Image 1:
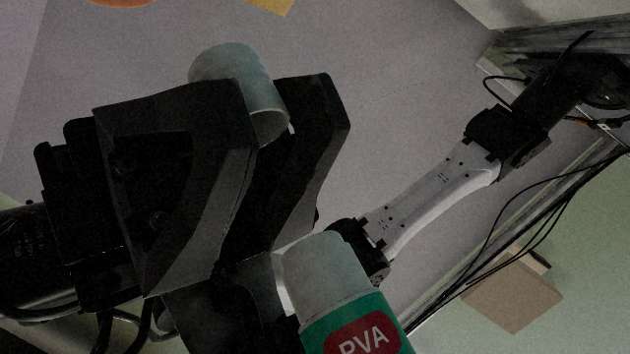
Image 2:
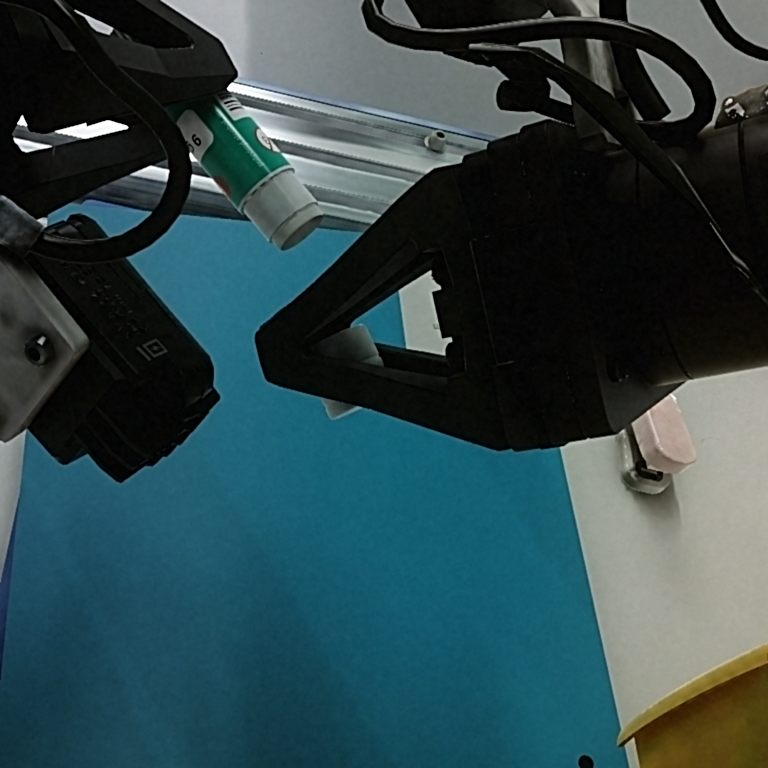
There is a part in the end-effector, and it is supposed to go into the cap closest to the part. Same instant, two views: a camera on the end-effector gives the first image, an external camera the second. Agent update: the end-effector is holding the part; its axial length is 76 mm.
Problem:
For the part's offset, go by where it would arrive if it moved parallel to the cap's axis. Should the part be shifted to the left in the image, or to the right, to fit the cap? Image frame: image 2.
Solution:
It should be shifted to the left.
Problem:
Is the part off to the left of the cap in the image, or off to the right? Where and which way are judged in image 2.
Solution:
It's off to the right.
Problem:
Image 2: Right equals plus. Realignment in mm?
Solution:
-5 mm
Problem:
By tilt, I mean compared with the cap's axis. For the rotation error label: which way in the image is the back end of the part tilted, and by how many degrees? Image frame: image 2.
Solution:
Left, 14°
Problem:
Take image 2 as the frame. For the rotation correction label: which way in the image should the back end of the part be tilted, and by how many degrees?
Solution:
Right, 14°
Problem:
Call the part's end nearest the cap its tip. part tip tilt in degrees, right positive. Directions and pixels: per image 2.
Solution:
14
